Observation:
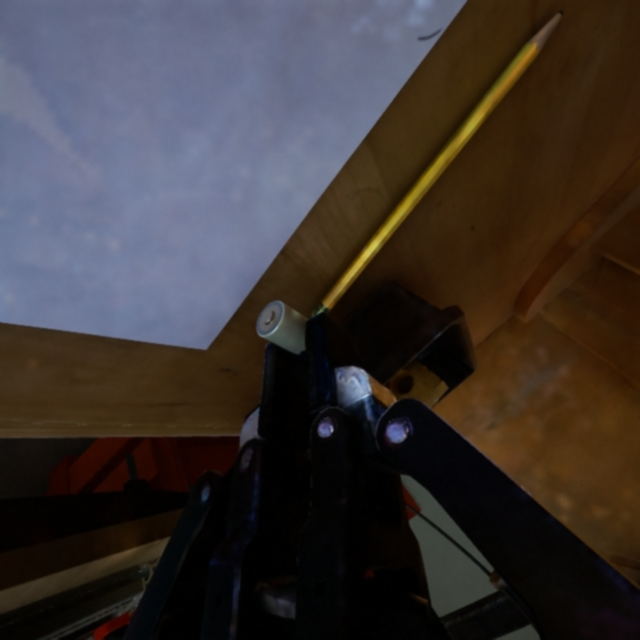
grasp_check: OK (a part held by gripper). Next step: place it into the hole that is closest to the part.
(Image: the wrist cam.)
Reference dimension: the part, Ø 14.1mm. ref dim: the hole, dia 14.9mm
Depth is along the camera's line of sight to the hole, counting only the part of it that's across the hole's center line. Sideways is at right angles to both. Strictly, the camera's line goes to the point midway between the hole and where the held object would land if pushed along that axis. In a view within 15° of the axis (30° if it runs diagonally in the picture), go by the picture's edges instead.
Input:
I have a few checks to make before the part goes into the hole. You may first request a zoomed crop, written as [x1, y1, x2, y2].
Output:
[240, 280, 430, 470]
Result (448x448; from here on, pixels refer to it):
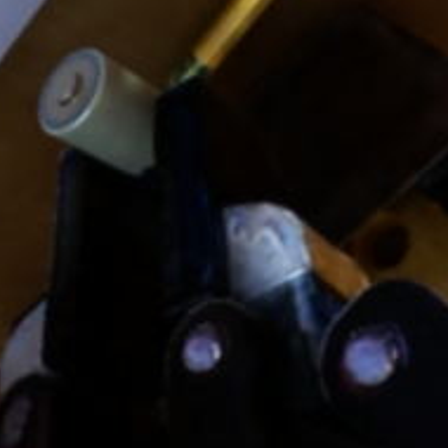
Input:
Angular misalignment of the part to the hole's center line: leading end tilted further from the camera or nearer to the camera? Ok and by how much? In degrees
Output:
nearer, 15°
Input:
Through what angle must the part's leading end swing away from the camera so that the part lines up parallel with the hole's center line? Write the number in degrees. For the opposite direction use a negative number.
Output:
15
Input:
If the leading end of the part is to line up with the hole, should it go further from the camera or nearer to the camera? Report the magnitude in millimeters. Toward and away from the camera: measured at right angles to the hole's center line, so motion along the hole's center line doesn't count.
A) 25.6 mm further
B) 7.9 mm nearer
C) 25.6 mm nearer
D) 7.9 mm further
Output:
B
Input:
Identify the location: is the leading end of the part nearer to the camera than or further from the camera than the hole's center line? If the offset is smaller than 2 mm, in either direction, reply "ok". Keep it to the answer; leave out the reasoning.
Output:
further
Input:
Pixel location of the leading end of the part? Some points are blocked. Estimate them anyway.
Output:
(257, 198)
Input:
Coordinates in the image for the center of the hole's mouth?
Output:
(378, 240)
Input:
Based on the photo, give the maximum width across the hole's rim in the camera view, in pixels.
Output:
60 px
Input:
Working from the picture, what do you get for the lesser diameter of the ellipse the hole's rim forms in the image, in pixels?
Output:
58 px
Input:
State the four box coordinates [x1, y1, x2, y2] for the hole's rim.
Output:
[350, 211, 409, 270]
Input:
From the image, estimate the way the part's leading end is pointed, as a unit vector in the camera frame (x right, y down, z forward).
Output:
[0.63, 0.43, 0.65]
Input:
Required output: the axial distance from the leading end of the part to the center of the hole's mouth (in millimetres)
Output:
56.9 mm
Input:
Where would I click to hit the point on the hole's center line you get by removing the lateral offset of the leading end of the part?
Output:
(305, 192)
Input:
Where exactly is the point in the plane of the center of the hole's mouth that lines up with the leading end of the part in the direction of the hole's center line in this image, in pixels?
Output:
(341, 244)
